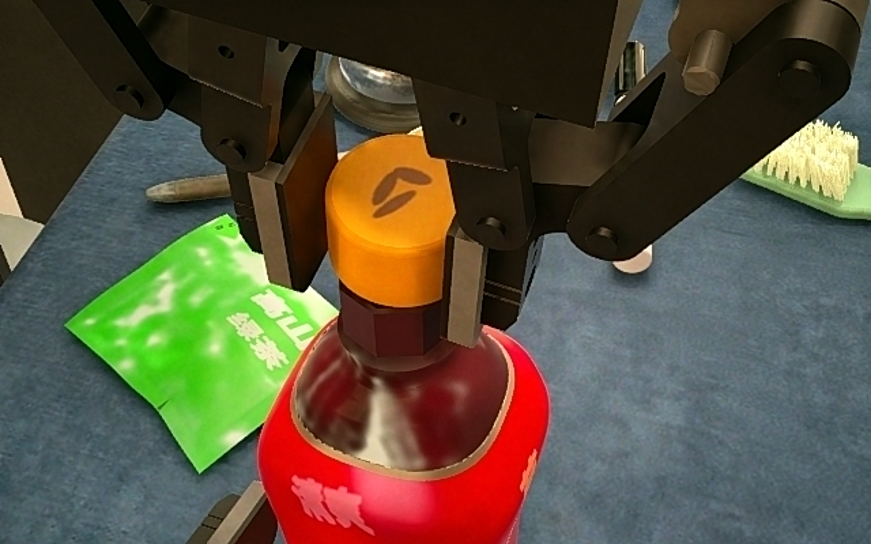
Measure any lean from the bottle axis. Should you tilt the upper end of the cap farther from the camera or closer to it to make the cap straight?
farther
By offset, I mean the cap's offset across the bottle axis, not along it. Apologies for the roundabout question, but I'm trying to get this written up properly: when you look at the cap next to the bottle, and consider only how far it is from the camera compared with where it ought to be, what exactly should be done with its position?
Move it closer to the camera
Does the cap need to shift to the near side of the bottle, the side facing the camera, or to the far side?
near
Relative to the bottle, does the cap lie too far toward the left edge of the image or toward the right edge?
It lies too far toward the right edge.
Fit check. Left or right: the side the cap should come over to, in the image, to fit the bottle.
Left
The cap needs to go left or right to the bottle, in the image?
Left
